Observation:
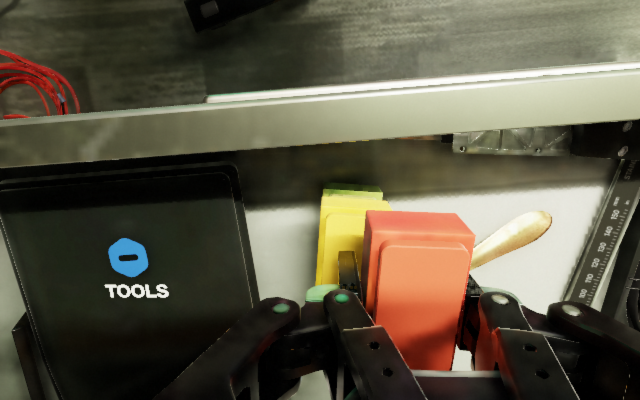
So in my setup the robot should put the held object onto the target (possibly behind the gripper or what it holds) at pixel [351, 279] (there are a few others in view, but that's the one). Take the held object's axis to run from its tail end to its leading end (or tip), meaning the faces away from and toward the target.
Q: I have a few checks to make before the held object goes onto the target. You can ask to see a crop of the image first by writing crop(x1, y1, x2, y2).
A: crop(260, 100, 560, 400)
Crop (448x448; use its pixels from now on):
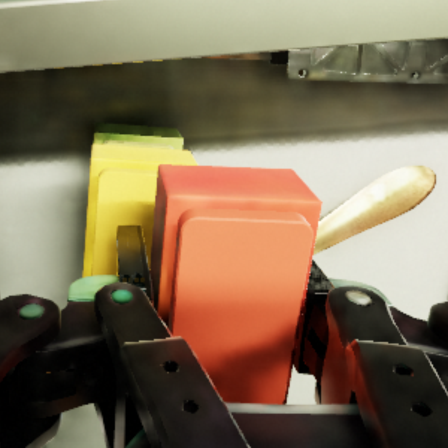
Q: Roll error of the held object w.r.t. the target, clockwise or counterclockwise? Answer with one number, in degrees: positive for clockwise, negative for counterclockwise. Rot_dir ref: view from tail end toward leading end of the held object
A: -2
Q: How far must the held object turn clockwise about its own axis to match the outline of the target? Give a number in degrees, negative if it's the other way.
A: 2
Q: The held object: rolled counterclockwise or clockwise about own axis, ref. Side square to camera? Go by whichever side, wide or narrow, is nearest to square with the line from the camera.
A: Clockwise
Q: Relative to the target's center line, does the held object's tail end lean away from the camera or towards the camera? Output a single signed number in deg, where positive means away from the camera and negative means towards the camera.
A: 6
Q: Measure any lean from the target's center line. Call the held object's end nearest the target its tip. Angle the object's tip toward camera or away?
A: away
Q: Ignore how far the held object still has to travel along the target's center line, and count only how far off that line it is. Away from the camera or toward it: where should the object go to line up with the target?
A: Away from it
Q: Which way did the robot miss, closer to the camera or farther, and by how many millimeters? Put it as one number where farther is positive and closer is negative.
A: -3.2 mm
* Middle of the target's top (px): [136, 268]
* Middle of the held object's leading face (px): [211, 283]
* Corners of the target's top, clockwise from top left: [97, 169], [193, 176], [173, 360], [84, 353]
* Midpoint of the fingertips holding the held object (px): [198, 254]
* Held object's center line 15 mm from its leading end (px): [223, 319]
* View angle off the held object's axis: 33°
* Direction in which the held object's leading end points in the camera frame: [0.02, -0.33, 0.95]
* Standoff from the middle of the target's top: 25.1 mm
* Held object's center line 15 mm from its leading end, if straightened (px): [223, 313]
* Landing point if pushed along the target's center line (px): [197, 245]
